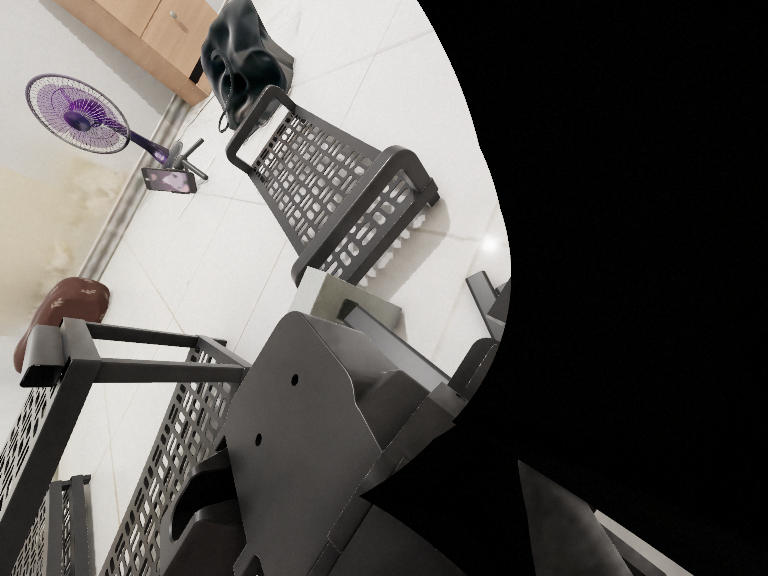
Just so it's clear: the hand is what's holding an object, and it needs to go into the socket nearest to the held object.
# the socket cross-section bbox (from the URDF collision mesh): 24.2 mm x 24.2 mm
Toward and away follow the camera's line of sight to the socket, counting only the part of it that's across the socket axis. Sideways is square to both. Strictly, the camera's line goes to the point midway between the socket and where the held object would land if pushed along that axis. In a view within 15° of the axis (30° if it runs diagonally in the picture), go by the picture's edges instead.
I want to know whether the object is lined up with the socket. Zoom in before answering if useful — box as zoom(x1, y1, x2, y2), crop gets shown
zoom(320, 260, 440, 380)
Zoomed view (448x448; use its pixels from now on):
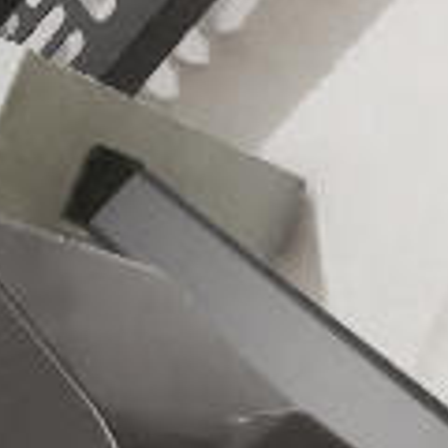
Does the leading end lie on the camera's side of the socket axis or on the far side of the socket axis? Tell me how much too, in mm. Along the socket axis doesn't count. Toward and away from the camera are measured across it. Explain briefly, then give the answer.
Leading end at (132, 217), socket at (104, 194)
Gap along the axis ≈ 14.5 mm
Pushed straight in, it lands at (95, 200)
Its miss has a component of 5.9 px towards the camera
Scale that way ≈ 2.56 px/mm
Offset = 5.9 / 2.56 = 2.3 mm
Answer: 2.3 mm to the camera's side
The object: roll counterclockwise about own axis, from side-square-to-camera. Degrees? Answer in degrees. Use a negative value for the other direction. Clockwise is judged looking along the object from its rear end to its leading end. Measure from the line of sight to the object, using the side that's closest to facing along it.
-4
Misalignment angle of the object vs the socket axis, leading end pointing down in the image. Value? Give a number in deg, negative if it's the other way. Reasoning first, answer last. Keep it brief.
Leading end at (132, 217)
50 mm back along its center line: (259, 326)
If it were straight, that would be at (285, 288)
The difference has a component of 45.1 px down in the image
At about 4.55 px/mm, that's 45.1 / 4.55 = 9.9 mm
Its rear end leans asin(9.9 / 50) = 11° that way, so its leading end points up in the image
Answer: -11
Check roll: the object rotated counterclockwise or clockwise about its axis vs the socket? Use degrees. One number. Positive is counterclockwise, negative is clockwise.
-19
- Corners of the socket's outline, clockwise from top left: (92, 141), (149, 163), (116, 244), (56, 228)
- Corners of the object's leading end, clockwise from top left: (143, 163), (181, 206), (123, 269), (80, 229)
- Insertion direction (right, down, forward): [-0.76, -0.25, 0.61]
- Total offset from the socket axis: 3.3 mm
